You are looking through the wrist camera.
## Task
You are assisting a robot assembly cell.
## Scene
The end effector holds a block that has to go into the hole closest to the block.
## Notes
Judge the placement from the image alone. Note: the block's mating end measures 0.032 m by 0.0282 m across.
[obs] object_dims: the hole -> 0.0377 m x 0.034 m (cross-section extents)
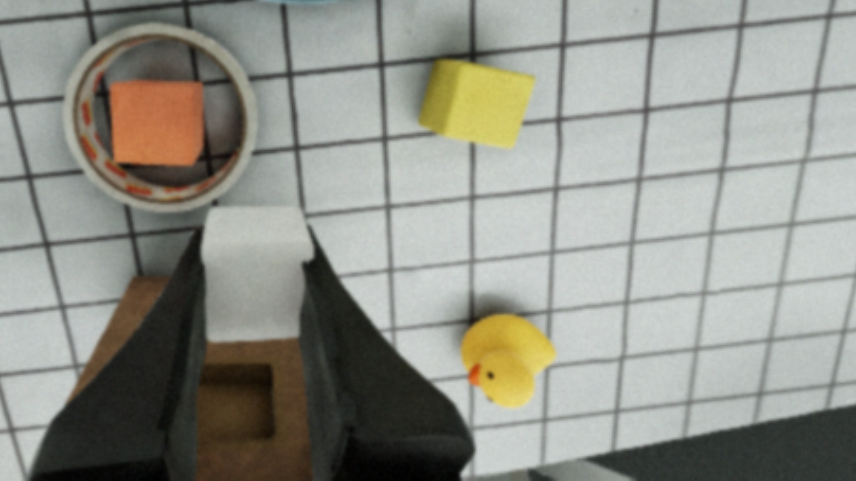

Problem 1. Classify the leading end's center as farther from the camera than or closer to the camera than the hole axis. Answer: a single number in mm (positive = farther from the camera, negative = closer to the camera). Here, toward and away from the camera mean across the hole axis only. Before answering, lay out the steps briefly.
Leading end at (256, 312), hole at (222, 398)
Gap along the axis ≈ 38.9 mm
Pushed straight in, it lands at (256, 409)
Its miss has a component of 14.0 px closer to the camera
Scale that way ≈ 2.36 px/mm
Offset = 14.0 / 2.36 = 5.9 mm
Answer: -5.9

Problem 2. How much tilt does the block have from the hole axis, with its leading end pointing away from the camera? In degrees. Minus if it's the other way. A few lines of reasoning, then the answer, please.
Leading end at (256, 312)
30 mm back along its center line: (256, 230)
If it were straight, that would be at (257, 228)
The difference has a component of 2.5 px closer to the camera
At about 1.37 px/mm, that's 2.5 / 1.37 = 1.8 mm
Its rear end leans asin(1.8 / 30) = 3° that way, so its leading end points farther from the camera
Answer: 3

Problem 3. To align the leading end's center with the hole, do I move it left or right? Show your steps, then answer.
Leading end at (256, 312), hole at (222, 398)
Gap along the axis ≈ 38.9 mm
Pushed straight in, it lands at (256, 409)
Its miss has a component of 34.1 px right
Scale that way ≈ 2.81 px/mm
Offset = 34.1 / 2.81 = 12.1 mm
Answer: Left

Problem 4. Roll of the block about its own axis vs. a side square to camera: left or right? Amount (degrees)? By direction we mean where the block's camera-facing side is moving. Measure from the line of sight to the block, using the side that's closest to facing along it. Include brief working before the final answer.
Across its leading end, its midline runs from (209, 314) to (303, 310)
Square to the camera, that would run from (209, 313) to (303, 310)
So it's rolled about 1° right
Answer: Right, 1°
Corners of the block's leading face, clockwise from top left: (213, 287), (298, 284), (309, 341), (205, 346)
